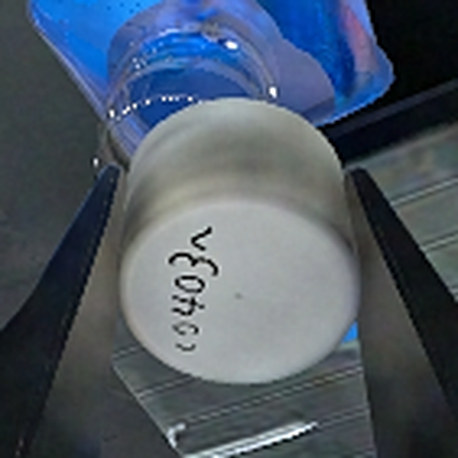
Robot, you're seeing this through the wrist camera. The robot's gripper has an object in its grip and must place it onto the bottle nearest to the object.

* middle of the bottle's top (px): [176, 167]
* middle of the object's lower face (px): [234, 192]
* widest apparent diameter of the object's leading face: 218 px
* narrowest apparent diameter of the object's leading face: 180 px
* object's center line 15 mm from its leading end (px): [236, 248]
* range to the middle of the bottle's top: 15.5 cm
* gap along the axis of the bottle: 6.9 mm
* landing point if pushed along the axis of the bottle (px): [235, 169]
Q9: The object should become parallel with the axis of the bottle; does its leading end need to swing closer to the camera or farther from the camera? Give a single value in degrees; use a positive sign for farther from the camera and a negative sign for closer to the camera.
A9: -2.1
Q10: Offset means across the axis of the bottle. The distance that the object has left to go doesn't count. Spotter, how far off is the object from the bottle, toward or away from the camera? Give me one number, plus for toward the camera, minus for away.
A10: +1.5 mm
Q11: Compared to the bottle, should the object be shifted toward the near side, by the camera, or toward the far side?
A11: Toward the far side, 1.5 mm.
